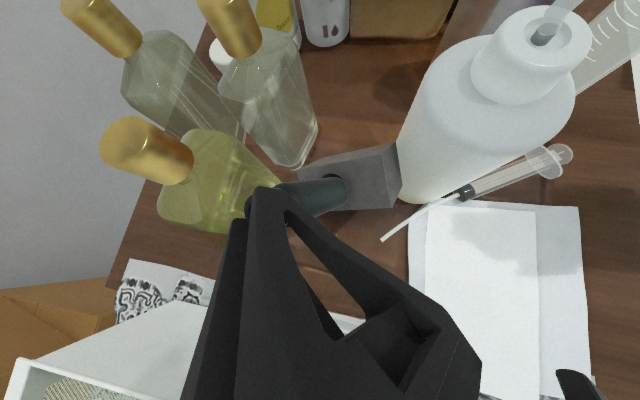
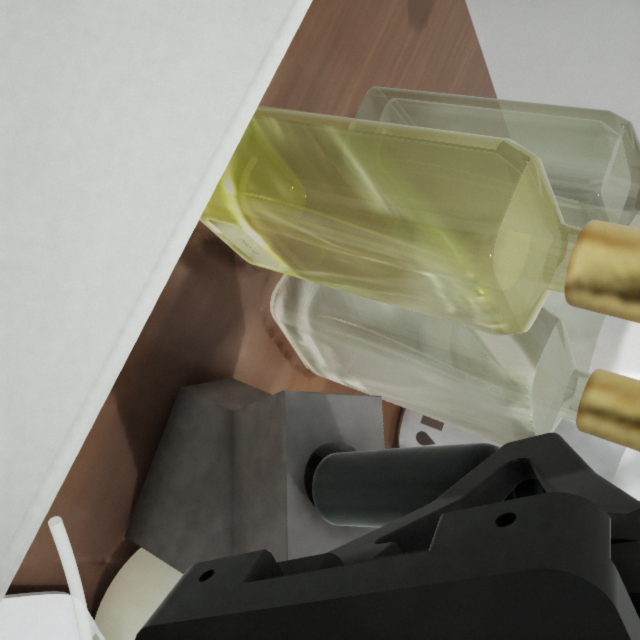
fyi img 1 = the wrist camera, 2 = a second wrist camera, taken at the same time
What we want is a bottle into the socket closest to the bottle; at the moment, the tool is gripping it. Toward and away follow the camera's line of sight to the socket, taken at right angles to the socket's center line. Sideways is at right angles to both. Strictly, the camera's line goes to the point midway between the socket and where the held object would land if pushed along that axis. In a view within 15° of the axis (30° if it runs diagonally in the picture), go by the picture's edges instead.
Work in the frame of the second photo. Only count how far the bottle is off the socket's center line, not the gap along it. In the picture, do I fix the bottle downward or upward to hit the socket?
Fix it upward in the picture.
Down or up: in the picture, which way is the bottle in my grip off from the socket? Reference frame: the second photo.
down
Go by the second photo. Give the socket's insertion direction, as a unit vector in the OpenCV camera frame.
[-0.45, 0.26, 0.85]
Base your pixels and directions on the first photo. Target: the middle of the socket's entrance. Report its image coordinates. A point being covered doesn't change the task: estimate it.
x=332, y=188
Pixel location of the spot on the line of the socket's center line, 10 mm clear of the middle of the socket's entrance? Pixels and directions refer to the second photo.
x=351, y=477
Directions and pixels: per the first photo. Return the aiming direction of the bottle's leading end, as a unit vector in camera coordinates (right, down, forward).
[0.49, -0.14, 0.86]
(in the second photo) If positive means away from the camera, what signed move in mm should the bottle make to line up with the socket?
+2.5 mm
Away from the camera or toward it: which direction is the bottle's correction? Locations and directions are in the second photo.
Away from the camera.
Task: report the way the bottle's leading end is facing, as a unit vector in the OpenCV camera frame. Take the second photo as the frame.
[-0.65, 0.19, 0.73]
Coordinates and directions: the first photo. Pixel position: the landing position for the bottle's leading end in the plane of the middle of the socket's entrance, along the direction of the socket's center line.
x=336, y=191
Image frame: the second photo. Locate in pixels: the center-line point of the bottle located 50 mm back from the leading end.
x=454, y=487
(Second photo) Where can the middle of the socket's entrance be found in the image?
x=337, y=479
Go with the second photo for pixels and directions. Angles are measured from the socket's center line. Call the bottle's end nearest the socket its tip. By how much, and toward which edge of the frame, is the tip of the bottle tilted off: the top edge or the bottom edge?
4° toward the top edge
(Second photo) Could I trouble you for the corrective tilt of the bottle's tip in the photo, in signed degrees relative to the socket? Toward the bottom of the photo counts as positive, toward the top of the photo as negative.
+4°
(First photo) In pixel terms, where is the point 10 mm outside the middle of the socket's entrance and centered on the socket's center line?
x=326, y=193
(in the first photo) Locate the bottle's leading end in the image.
x=335, y=192
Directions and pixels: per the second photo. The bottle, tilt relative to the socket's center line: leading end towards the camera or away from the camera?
towards
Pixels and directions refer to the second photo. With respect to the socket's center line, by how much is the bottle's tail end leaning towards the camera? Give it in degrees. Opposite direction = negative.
-14
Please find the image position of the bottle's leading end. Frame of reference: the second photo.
x=335, y=488
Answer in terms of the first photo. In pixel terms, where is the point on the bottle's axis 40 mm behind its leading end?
x=307, y=199
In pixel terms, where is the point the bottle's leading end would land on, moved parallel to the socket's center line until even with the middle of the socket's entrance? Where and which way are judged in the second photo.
x=332, y=489
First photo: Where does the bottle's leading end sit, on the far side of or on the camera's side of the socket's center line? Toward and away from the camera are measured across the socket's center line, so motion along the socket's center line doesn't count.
camera's side
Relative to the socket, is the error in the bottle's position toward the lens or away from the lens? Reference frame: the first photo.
Toward the lens
